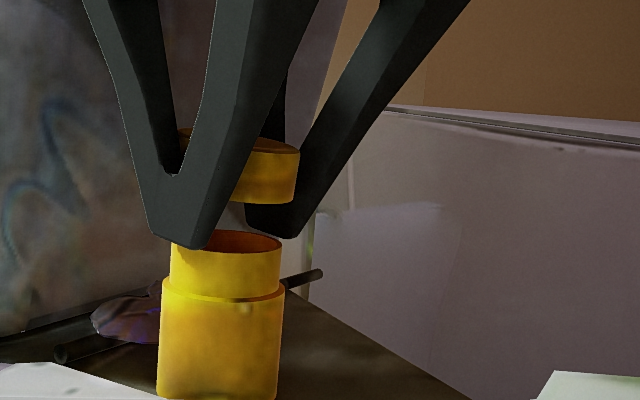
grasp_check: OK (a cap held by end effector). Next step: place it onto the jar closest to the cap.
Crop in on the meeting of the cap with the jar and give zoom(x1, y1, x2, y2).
zoom(120, 70, 350, 300)
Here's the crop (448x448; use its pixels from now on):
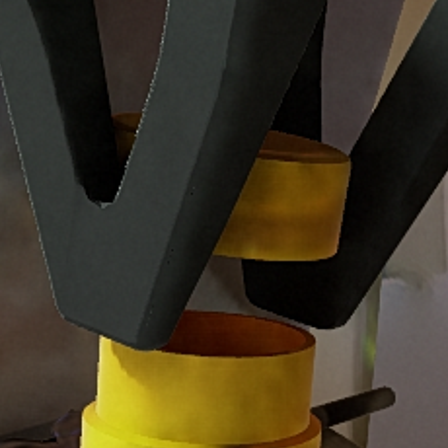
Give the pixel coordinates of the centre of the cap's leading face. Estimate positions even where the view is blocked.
[214, 230]
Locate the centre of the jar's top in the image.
[209, 332]
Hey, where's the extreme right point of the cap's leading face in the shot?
[336, 249]
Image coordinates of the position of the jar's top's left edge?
[100, 325]
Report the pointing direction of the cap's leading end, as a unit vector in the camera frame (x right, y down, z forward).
[-0.17, 0.97, 0.17]
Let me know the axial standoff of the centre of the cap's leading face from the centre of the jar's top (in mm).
12
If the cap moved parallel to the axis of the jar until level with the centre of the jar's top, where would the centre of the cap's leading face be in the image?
[207, 328]
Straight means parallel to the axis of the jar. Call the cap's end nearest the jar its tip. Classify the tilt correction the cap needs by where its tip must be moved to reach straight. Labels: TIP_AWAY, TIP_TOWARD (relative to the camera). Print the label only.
TIP_TOWARD
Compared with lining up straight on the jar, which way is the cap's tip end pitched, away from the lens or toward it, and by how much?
Away from the lens, 2°
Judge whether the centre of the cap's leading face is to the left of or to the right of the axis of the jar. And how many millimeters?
0 mm
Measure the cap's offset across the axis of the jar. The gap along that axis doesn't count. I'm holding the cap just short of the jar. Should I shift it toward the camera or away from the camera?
I should shift it toward the camera.
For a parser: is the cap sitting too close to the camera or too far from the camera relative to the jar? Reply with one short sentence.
It is too far from the camera.
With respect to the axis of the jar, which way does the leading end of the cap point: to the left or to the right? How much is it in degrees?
5 deg left
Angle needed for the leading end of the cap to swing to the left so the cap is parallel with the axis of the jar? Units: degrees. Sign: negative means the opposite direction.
-5
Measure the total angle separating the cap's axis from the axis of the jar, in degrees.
5
